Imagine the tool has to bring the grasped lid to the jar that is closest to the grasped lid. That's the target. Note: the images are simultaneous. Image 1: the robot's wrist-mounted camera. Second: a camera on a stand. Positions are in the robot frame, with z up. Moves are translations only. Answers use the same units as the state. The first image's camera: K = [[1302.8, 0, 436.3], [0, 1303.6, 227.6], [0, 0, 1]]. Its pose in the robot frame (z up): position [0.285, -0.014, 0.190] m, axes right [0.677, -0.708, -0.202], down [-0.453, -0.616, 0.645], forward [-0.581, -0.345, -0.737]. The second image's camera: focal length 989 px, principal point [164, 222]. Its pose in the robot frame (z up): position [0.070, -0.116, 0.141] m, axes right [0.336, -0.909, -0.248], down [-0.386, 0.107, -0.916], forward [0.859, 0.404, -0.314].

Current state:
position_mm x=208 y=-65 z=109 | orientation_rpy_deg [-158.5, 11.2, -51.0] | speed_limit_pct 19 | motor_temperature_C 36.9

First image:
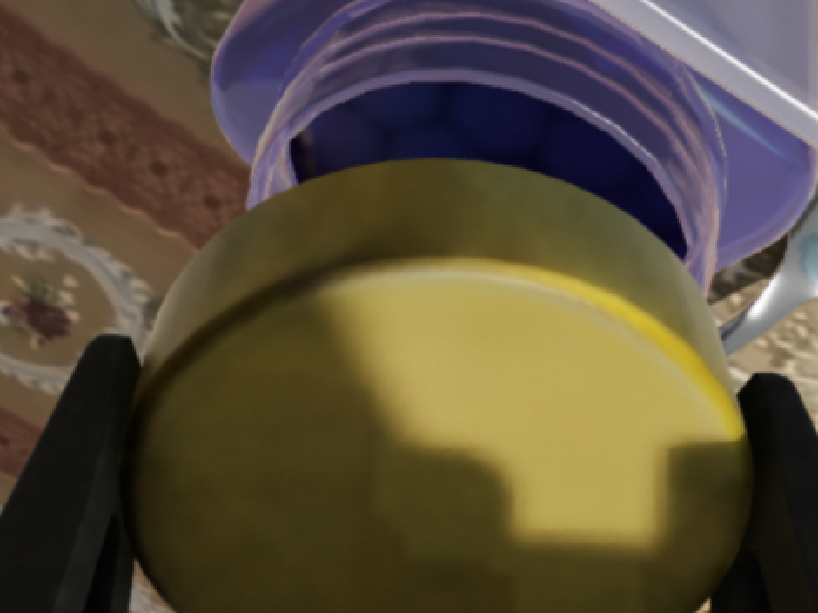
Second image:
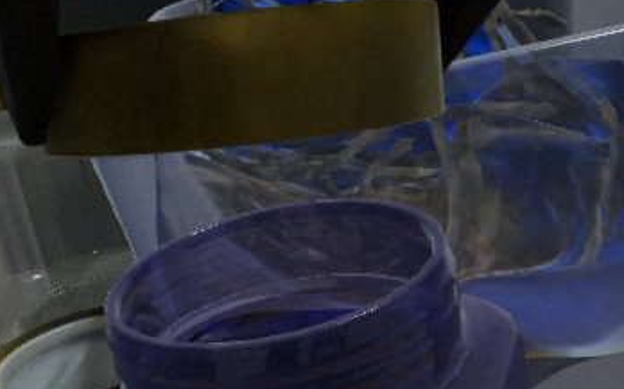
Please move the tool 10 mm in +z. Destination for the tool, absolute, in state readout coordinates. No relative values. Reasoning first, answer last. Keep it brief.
Now at x=208 y=-65 z=109
Move by x=0 y=0 z=10
x: 208 + 0 = 208
y: -65 + 0 = -65
z: 109 + 10 = 119
=> x=208 y=-65 z=119
